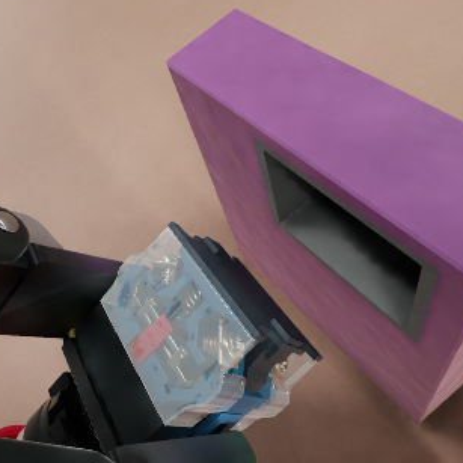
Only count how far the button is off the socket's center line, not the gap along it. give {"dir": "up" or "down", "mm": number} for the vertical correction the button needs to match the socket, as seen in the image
{"dir": "down", "mm": 3.9}

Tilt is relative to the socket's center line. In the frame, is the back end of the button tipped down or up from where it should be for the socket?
down

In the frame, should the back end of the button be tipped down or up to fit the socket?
up

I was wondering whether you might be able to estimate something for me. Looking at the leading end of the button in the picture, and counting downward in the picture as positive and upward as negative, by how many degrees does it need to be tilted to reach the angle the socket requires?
+4.8°

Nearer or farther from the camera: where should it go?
nearer

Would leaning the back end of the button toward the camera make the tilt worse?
No

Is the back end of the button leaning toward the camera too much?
No
